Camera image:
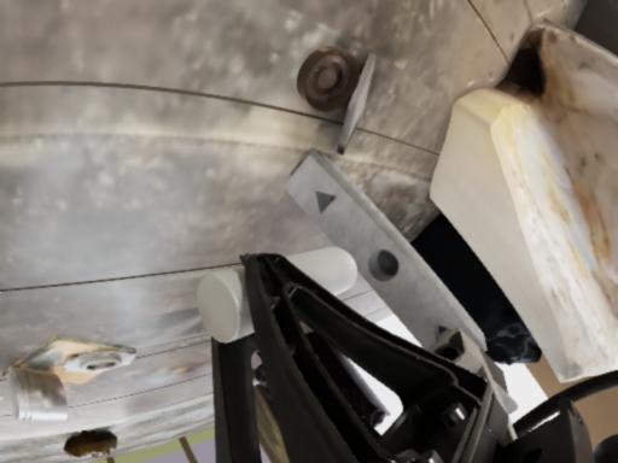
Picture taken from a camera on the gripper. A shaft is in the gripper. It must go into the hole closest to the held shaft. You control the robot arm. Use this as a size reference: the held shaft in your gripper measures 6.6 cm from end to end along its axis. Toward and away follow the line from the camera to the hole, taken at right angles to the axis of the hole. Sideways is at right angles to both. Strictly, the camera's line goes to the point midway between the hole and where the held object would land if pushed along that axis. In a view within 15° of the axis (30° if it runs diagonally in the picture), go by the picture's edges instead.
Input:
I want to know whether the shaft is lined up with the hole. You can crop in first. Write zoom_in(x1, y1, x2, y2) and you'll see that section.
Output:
zoom_in(190, 110, 430, 350)
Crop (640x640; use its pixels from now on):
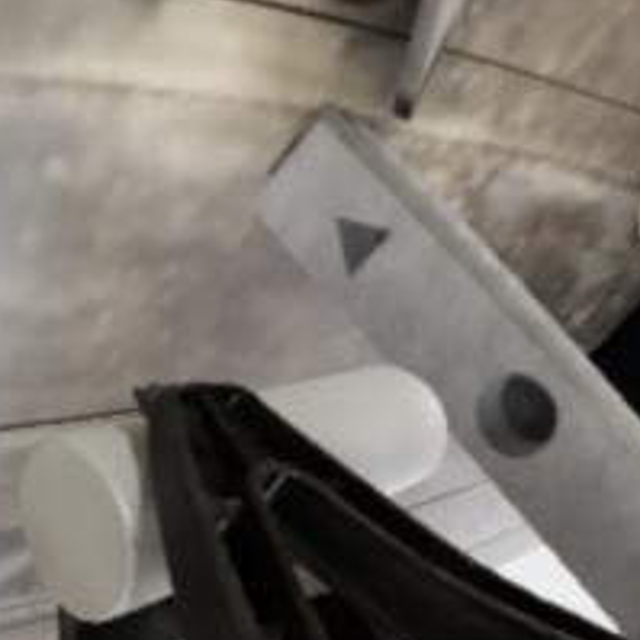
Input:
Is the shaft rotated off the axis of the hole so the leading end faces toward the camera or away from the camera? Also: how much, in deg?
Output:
toward, 6°
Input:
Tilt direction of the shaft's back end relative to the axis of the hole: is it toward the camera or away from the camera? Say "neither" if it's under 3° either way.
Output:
away
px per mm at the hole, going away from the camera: 3.8
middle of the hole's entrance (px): (515, 414)
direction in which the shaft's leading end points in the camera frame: [0.55, -0.05, 0.83]
